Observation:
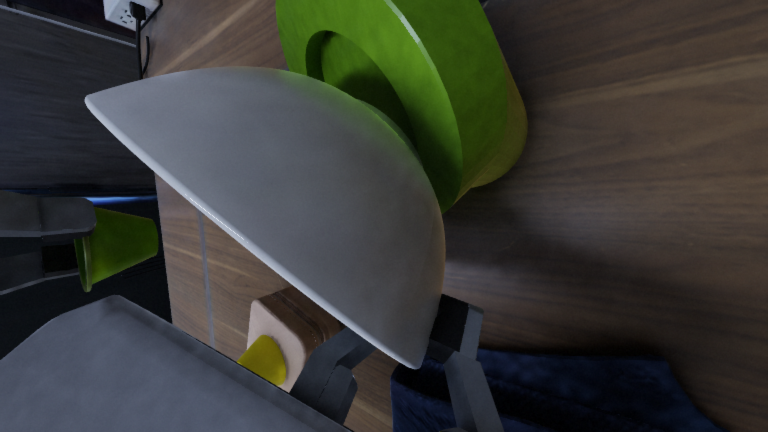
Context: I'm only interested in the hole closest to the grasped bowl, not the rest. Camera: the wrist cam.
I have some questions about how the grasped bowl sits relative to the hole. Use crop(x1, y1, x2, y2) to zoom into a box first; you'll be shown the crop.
crop(250, 0, 620, 370)
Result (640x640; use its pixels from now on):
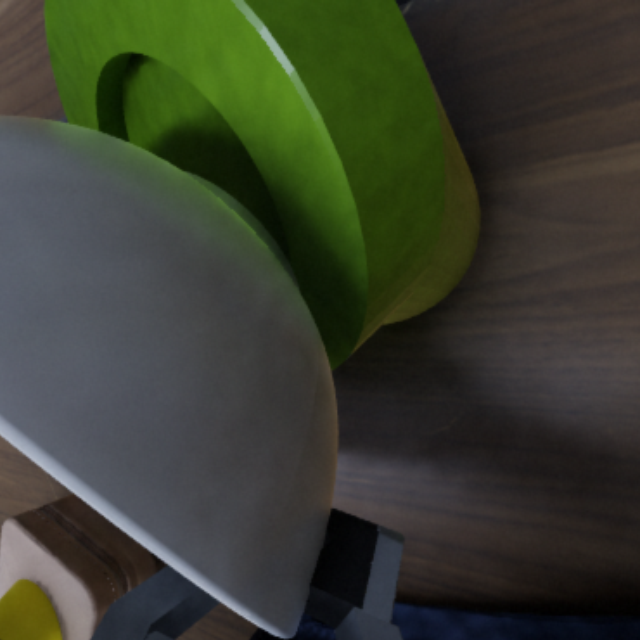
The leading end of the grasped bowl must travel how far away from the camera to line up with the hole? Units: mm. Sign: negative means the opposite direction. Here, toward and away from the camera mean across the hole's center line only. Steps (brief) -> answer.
Leading end at (217, 261), hole at (188, 214)
Gap along the axis ≈ 4.6 mm
Pushed straight in, it lands at (228, 253)
Its miss has a component of 11.9 px closer to the camera
Scale that way ≈ 1.51 px/mm
Offset = 11.9 / 1.51 = 7.9 mm
Answer: 7.9
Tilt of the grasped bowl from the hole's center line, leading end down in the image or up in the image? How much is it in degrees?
8 degrees up
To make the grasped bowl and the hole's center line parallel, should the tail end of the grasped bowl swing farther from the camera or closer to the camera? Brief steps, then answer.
If it were straight, the grasped bowl would be seen about 65° from end-on
It's seen about 63° from end-on
Its tail end leans 65 - 63 = 2° closer to the camera, so its leading end points farther from the camera
Answer: farther
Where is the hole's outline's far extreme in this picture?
(153, 246)
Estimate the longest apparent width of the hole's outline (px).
310
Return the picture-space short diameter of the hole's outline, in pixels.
130
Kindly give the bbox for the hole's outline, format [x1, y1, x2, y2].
[95, 52, 291, 325]
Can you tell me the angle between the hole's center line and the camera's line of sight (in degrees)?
64
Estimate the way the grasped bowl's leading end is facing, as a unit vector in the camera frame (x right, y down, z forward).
[0.61, -0.73, 0.30]
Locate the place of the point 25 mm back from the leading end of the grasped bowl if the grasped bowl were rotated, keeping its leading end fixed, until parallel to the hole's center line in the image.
(151, 312)
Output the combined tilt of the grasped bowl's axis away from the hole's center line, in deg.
8
